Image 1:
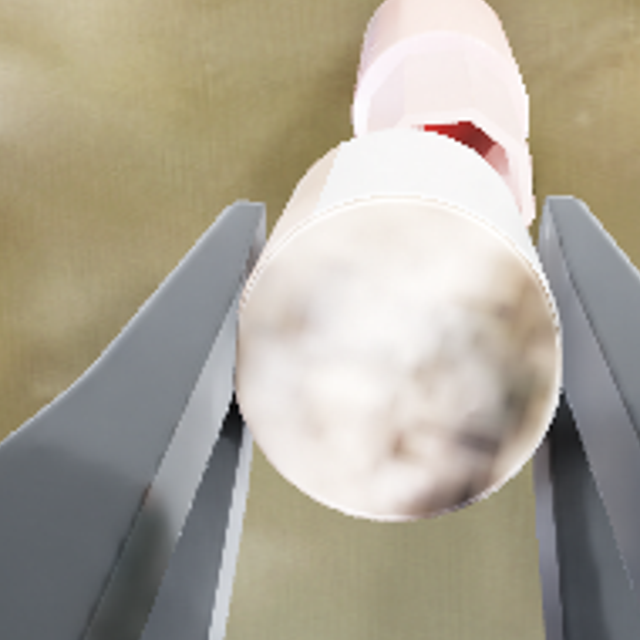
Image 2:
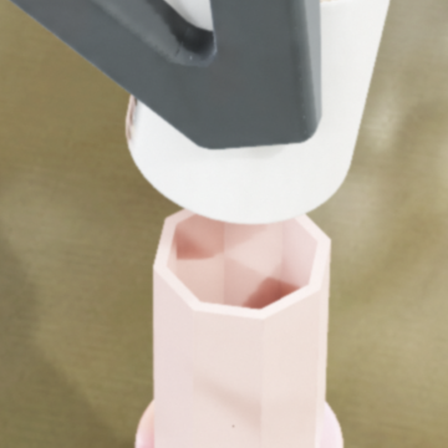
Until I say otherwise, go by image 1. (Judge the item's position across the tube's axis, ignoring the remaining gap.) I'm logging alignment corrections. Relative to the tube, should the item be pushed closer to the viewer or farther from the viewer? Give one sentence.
It should be pushed closer to the viewer.
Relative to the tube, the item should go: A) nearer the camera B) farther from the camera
A
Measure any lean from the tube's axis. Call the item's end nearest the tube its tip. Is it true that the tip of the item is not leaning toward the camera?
Yes
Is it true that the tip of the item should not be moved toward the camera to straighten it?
No
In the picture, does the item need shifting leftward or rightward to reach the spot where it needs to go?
It needs shifting rightward.
